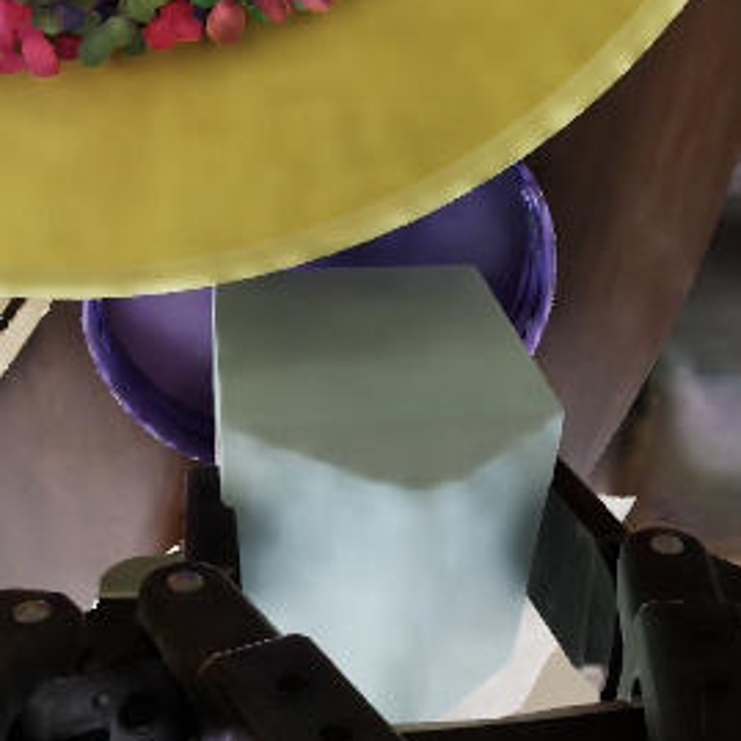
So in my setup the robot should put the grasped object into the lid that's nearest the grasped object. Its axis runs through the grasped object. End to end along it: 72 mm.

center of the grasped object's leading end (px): [340, 383]
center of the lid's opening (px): [323, 303]
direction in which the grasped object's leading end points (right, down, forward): [-0.04, -0.49, 0.87]
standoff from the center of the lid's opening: 0.0045 m
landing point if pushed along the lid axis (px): [337, 370]

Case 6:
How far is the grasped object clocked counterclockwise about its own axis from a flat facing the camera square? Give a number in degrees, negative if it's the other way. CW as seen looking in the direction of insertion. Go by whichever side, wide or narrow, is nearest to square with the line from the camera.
-16

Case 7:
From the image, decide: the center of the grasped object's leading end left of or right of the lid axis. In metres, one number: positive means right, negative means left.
0.0001

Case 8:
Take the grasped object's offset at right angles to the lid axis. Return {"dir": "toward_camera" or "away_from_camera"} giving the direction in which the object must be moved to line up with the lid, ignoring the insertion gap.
{"dir": "toward_camera"}

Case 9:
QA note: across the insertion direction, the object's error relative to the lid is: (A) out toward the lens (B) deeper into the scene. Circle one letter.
B

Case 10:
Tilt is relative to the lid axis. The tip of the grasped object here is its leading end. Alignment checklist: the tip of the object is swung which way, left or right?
left

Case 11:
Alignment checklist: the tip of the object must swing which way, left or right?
right

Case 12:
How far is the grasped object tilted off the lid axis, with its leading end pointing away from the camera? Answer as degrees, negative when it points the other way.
7

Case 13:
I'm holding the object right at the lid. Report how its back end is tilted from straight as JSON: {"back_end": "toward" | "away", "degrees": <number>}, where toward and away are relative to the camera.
{"back_end": "toward", "degrees": 7}
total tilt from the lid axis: 8°
